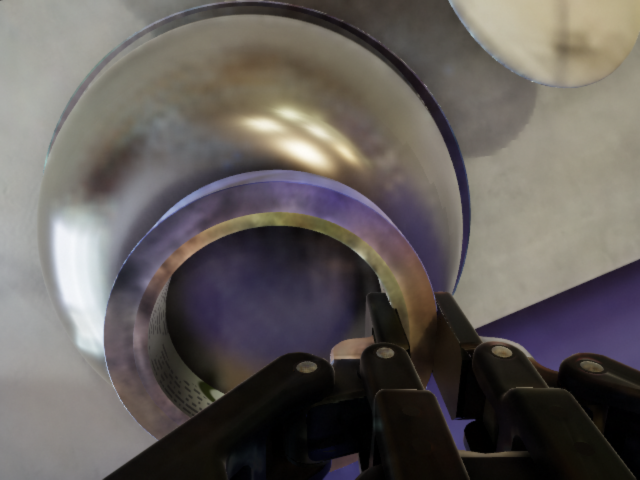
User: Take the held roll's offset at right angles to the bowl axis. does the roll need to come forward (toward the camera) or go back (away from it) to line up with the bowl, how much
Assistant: forward, 4 mm
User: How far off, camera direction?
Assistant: 4 mm too far from the camera.
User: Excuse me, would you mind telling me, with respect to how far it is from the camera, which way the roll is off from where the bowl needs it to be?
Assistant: Too far from the camera
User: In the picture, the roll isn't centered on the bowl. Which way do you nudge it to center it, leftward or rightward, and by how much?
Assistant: Leftward, 13 mm
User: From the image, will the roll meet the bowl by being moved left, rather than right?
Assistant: Yes
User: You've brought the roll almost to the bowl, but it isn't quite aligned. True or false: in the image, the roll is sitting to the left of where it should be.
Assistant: False
